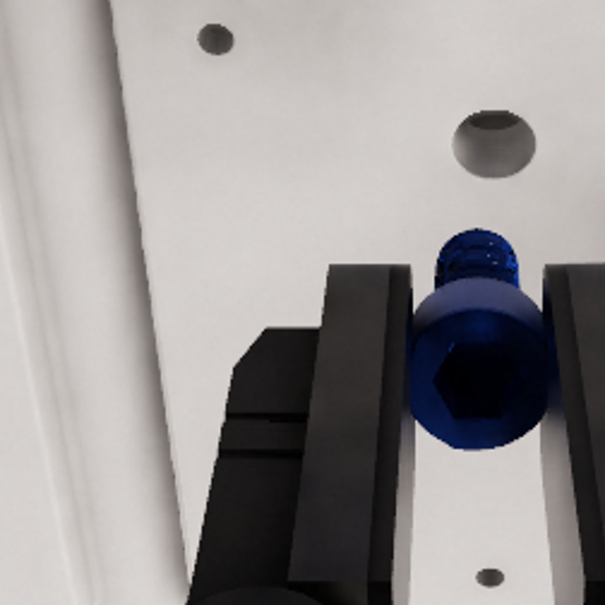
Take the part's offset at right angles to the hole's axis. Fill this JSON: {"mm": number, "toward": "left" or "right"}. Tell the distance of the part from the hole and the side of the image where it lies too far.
{"mm": 1.9, "toward": "left"}
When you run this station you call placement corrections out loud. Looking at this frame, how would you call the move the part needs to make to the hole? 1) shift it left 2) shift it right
2
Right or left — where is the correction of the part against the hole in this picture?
Right
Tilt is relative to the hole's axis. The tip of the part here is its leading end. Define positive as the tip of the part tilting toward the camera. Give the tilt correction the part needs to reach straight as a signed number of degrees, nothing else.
20.1
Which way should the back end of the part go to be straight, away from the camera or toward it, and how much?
Away from the camera, 20.1 degrees.
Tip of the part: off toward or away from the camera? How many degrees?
Away, 20.1°
